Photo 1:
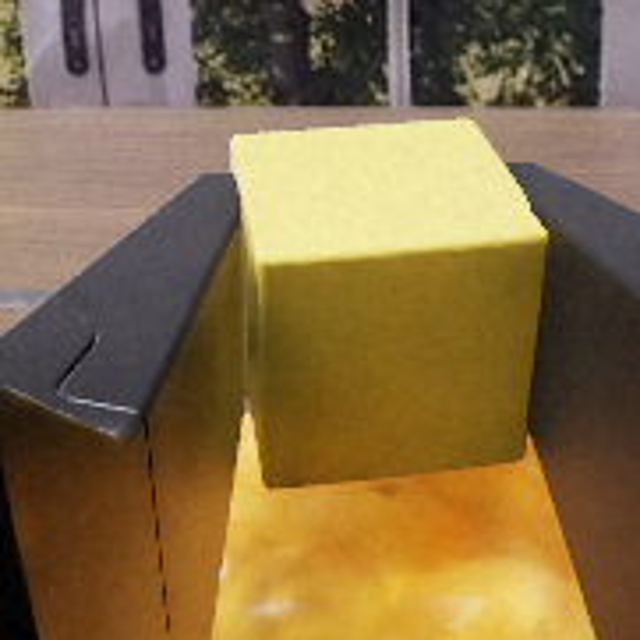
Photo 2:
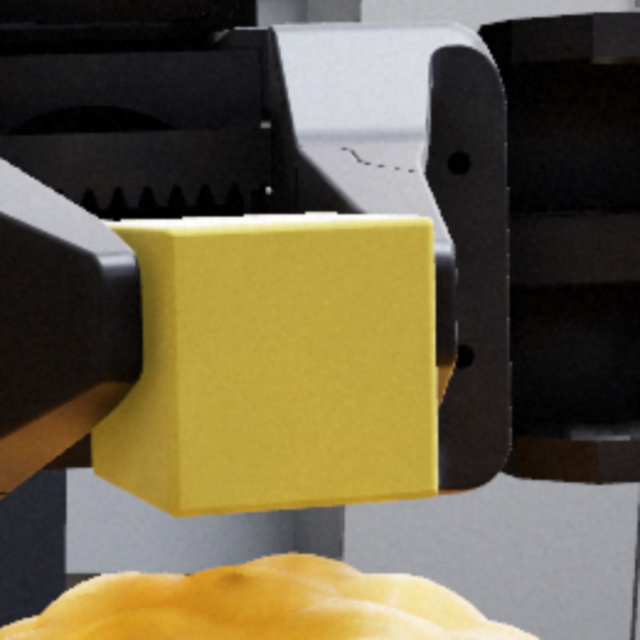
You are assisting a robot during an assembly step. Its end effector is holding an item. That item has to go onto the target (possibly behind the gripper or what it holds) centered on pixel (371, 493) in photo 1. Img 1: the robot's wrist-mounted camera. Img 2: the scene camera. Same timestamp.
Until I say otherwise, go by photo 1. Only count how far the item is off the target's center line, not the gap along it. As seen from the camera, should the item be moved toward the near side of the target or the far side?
near
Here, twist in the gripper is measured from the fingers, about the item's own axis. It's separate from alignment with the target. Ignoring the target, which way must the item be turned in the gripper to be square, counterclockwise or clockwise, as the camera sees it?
It must be turned clockwise in the gripper.
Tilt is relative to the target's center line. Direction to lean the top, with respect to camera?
Away from the camera.
